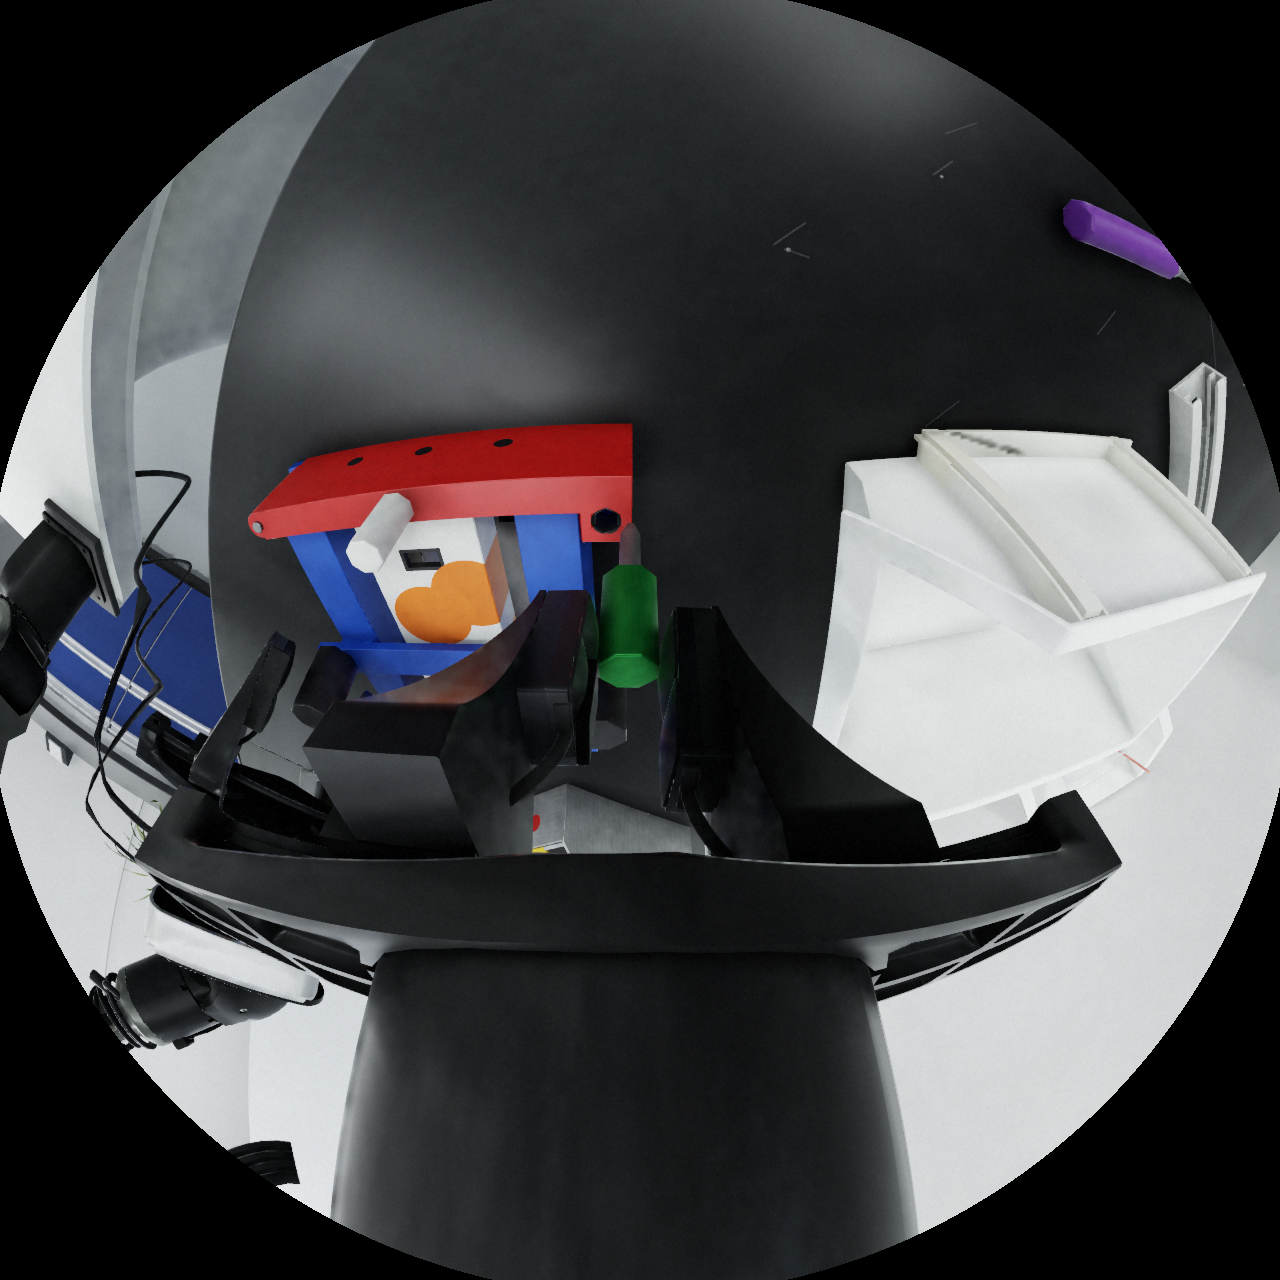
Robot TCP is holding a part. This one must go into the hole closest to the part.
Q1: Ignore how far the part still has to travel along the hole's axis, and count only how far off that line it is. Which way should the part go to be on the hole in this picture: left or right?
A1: left

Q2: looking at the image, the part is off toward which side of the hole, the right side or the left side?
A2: the right side

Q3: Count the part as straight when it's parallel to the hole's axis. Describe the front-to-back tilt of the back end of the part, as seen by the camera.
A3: Leaning away from the camera

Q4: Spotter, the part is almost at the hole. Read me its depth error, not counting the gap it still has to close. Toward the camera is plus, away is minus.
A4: +1 mm
